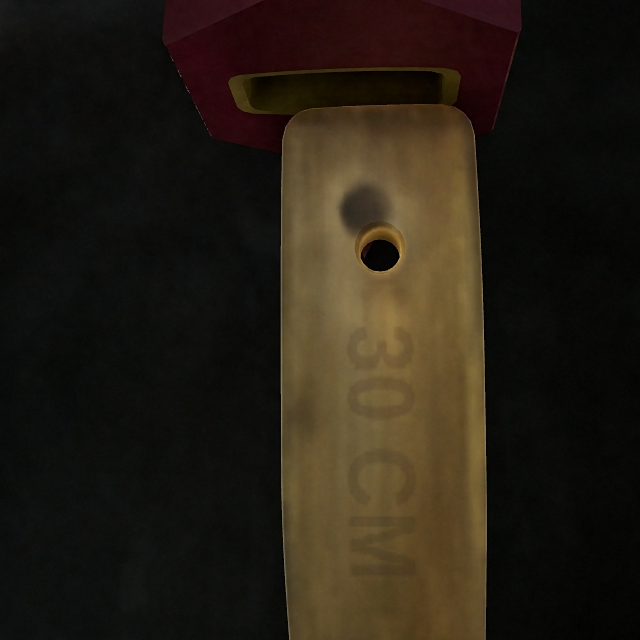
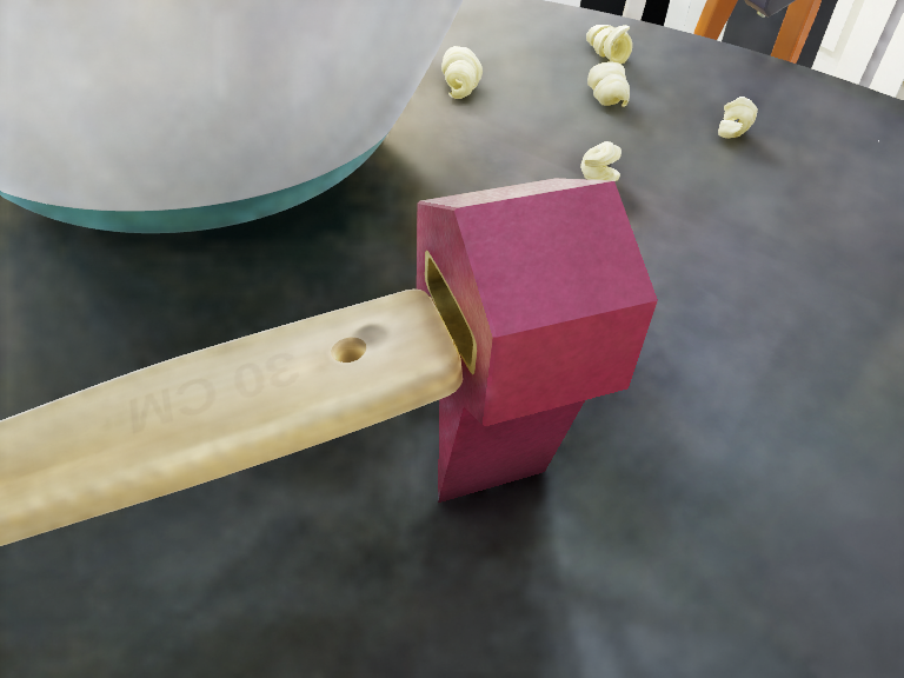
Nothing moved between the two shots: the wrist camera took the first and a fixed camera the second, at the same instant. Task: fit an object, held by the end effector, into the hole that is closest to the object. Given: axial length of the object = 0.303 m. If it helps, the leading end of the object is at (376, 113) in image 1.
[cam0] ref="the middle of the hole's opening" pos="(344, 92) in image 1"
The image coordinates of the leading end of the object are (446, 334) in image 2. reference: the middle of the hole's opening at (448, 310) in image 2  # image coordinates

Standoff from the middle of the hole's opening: 1.9 mm
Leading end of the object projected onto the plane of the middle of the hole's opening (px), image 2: (455, 332)
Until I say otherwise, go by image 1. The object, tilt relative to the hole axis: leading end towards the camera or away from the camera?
Towards
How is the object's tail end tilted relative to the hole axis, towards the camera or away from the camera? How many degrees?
Away, 6.5°
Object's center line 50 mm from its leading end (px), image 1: (380, 491)
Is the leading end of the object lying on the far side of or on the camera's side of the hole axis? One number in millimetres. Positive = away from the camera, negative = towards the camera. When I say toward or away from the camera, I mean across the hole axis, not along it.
2.1
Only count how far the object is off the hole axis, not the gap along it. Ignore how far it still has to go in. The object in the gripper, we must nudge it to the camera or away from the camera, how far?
To the camera, 2.1 mm.
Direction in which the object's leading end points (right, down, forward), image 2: [0.93, -0.30, 0.20]
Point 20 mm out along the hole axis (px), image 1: (341, 235)
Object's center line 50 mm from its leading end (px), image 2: (193, 415)
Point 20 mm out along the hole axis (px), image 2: (351, 330)
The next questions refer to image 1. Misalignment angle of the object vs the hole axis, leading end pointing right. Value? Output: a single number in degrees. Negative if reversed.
-1.0
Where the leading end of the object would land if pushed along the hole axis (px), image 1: (376, 100)
